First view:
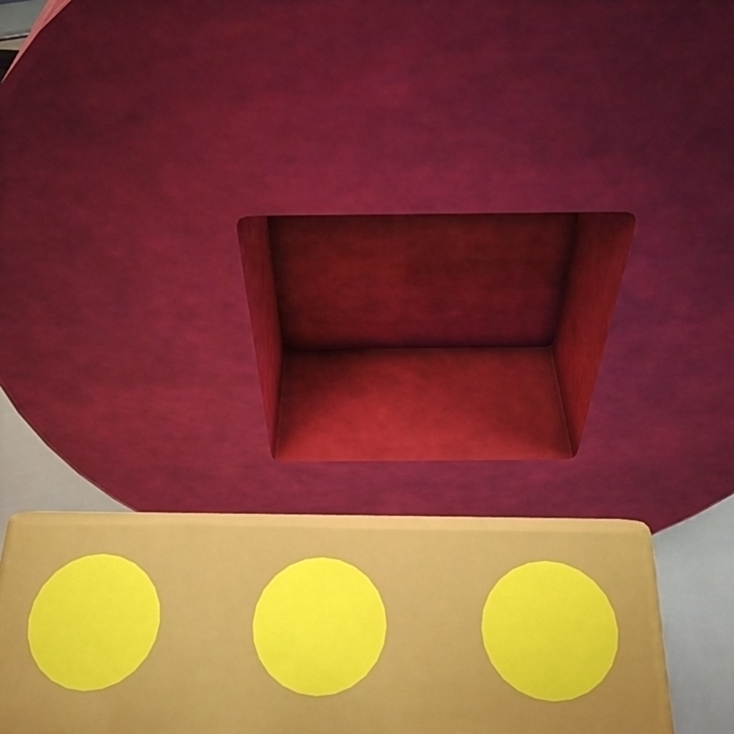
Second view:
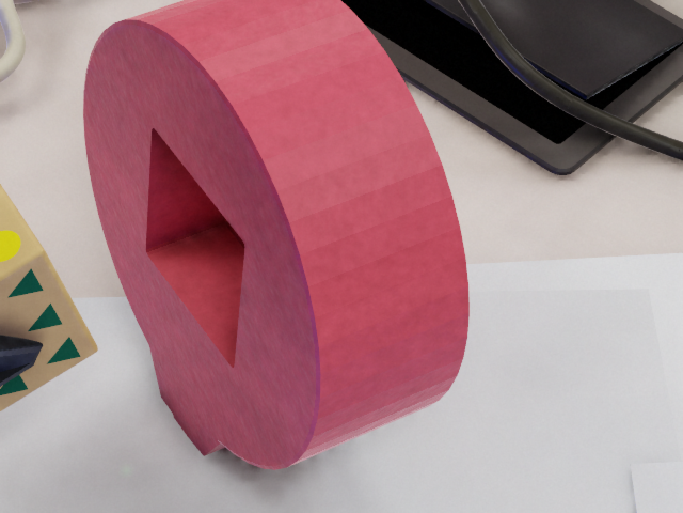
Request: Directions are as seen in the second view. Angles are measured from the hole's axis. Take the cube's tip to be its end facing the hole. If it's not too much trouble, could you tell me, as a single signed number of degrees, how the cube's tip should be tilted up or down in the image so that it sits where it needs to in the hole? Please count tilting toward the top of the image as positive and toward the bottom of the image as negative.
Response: -11°

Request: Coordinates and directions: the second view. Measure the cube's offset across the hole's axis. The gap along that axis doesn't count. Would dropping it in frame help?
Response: Yes

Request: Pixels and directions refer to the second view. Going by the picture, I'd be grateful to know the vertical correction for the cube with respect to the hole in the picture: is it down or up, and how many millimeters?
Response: Down, 19.7 mm

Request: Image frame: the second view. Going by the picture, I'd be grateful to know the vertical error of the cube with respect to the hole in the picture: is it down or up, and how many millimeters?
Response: Up, 19.7 mm

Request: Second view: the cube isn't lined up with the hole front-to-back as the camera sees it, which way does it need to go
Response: back, away from the camera

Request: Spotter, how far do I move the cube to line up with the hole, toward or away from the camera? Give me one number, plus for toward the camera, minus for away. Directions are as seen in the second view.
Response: -3.4 mm

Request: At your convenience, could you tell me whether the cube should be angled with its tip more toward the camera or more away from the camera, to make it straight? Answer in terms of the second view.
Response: Away

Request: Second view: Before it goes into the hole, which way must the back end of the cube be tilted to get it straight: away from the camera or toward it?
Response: The back end must be tilted 16° toward the camera.
